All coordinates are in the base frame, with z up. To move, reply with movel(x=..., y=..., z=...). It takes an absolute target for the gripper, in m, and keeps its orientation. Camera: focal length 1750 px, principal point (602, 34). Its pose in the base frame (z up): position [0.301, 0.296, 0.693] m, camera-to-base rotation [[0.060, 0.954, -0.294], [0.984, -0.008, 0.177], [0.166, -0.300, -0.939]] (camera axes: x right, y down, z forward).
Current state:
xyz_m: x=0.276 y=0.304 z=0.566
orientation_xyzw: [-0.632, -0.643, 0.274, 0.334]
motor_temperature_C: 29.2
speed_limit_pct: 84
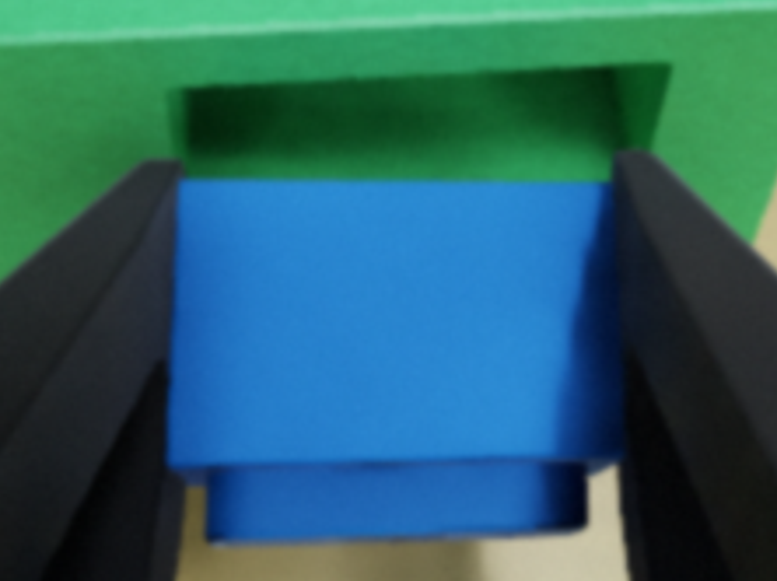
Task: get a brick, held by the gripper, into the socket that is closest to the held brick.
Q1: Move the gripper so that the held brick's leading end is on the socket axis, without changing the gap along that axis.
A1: movel(x=0.276, y=0.306, z=0.566)
